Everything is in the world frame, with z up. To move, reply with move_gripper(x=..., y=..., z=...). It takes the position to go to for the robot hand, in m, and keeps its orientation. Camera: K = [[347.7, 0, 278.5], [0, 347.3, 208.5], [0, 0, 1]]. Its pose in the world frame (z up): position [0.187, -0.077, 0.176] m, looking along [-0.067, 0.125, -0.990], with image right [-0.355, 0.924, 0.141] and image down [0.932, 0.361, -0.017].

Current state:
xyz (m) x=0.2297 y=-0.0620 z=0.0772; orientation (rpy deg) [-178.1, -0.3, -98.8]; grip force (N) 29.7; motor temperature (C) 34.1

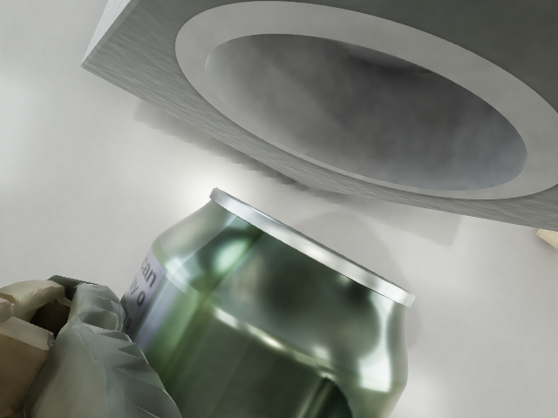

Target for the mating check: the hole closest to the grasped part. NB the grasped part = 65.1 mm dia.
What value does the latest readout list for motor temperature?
34.1 C

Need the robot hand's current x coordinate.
0.2297
